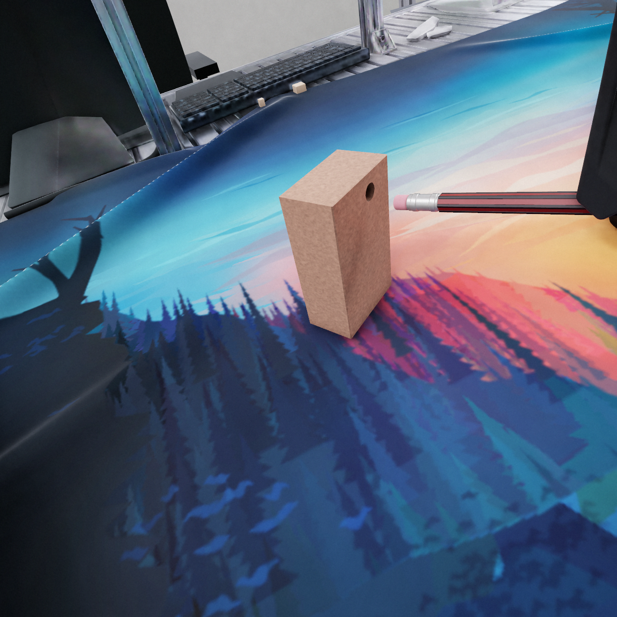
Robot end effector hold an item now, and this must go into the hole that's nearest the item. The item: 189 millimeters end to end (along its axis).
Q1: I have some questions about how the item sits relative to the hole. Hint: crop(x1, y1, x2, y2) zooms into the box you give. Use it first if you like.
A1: crop(330, 160, 480, 310)
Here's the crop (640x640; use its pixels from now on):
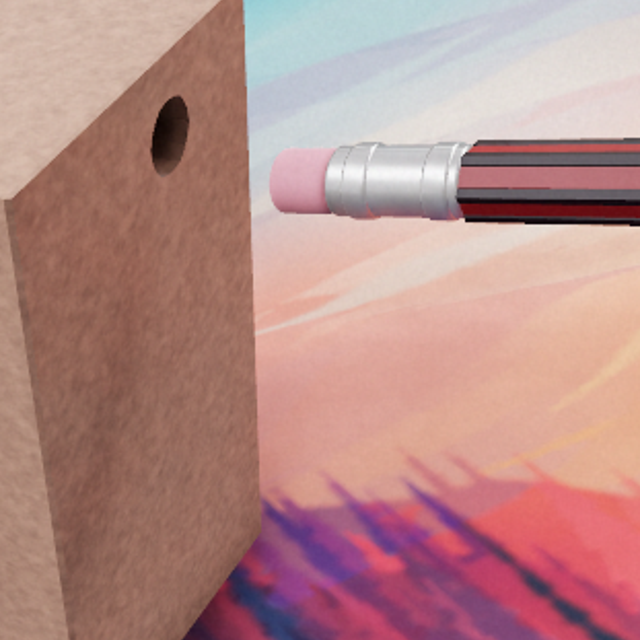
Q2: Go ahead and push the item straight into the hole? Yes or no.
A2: No. Swing the item's back end 8 degrees down in the image and 5 degrees away from the camera, pivoting on its leading end. Shift the item 3 mm up in the image and 1 mm away from the camera. Then guide it straight in.
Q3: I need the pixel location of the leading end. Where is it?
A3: [281, 180]
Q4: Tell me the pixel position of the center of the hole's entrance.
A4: [170, 136]
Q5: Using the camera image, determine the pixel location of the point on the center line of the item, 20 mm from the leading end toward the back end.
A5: [452, 181]
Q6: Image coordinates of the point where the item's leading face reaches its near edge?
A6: [266, 179]
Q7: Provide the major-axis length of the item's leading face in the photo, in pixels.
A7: 65
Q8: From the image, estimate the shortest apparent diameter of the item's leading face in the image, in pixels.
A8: 29
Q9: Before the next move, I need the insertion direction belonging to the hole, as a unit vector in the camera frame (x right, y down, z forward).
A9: [-0.81, -0.29, 0.51]
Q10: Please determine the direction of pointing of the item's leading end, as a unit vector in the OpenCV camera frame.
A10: [-0.77, -0.17, 0.61]
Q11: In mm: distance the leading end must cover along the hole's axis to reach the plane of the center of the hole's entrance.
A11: 15 mm
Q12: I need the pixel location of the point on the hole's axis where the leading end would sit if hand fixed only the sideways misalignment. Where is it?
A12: [290, 155]
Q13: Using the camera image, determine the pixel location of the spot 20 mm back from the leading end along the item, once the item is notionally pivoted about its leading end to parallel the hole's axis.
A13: [453, 209]
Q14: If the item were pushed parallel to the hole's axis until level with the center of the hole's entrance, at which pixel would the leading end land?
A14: [160, 161]
